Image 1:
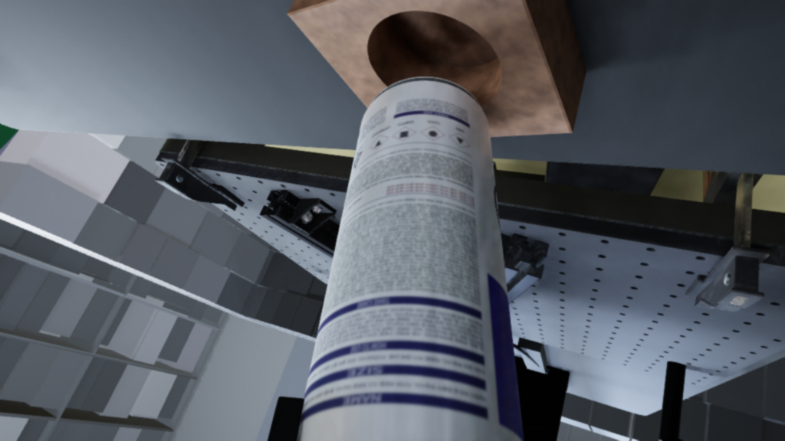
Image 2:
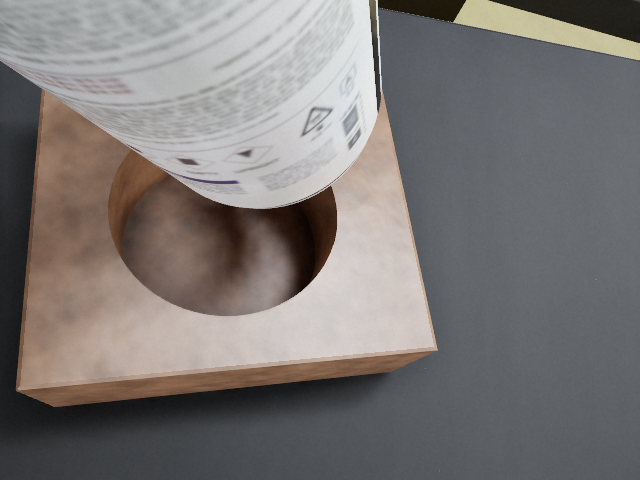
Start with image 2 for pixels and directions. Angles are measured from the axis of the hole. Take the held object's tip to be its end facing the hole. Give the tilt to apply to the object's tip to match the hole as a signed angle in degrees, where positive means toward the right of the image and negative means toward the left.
-19°
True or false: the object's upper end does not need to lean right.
false
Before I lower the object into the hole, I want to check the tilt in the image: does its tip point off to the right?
Yes
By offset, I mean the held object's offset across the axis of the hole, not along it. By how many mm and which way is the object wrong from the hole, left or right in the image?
4.8 mm right
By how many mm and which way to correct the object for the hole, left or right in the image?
4.8 mm left
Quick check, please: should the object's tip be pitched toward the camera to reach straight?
Yes
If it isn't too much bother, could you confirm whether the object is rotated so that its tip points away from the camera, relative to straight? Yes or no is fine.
Yes
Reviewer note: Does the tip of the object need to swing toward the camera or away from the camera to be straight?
The tip needs to swing 17° toward the camera.
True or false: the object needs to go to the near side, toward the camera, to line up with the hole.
True
